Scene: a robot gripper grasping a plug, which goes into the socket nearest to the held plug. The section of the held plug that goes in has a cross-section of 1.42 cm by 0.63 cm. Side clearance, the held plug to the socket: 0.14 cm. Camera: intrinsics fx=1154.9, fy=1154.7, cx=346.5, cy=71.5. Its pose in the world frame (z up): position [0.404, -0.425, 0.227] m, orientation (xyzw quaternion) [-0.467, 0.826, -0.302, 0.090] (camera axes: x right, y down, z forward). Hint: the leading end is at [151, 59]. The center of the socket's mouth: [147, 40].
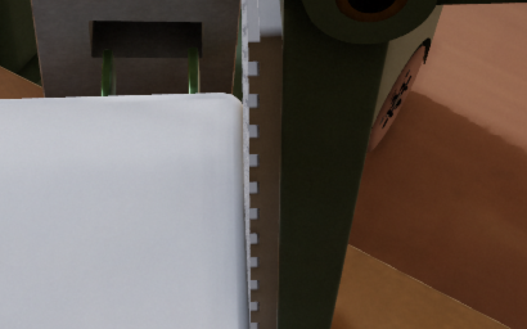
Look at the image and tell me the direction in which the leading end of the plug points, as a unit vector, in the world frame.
[0.88, -0.48, 0.01]

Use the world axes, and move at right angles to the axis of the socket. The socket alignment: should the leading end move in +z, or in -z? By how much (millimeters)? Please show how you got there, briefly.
Move right ≈ -0.8 mm, along [-0.48, -0.88, -0.01]
Move away from the camera ≈ -2.5 mm, along [0.01, 0.01, -1.00]
z: -0.8 × -0.01 + -2.5 × -1.0 = 2.5 mm
=> +z, 2.5 mm

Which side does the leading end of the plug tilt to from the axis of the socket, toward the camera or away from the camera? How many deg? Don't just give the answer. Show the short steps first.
Leading end at [151, 59]
30 mm back along its center line: [148, 235]
If it were straight, that would be at [149, 234]
The difference has a component of 1.3 px away from the camera
At about 3.4 px/mm, that's 1.3 / 3.4 = 0.4 mm
Its tail end leans asin(0.4 / 30) = 1° that way, so its leading end points toward the camera
=> Toward, 1 degree

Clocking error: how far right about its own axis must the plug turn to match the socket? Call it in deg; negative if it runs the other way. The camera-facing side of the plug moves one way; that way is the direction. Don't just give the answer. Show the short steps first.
Across its leading end, its midline runs from [104, 60] to [198, 58]
Matched to the socket, that would run from [104, 59] to [198, 60]
So it's rolled about 4° left
=> +4

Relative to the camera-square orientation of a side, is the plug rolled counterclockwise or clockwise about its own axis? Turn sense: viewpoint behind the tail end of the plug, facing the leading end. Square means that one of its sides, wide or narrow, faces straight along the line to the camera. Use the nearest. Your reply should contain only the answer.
Counterclockwise

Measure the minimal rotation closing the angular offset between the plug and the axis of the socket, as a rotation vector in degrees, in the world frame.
[0, 1, 0]

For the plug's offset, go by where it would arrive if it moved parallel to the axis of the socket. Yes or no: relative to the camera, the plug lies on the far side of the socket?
Yes

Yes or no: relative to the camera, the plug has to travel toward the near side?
Yes

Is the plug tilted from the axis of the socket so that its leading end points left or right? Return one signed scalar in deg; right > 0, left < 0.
0

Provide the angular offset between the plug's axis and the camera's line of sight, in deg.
54 degrees

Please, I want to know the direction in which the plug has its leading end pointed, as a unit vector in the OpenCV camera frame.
[-0.08, -0.82, 0.57]

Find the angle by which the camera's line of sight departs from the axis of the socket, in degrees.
53 degrees

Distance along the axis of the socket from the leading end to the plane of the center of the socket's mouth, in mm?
1.9 mm

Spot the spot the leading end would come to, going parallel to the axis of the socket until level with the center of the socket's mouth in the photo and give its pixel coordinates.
[152, 49]
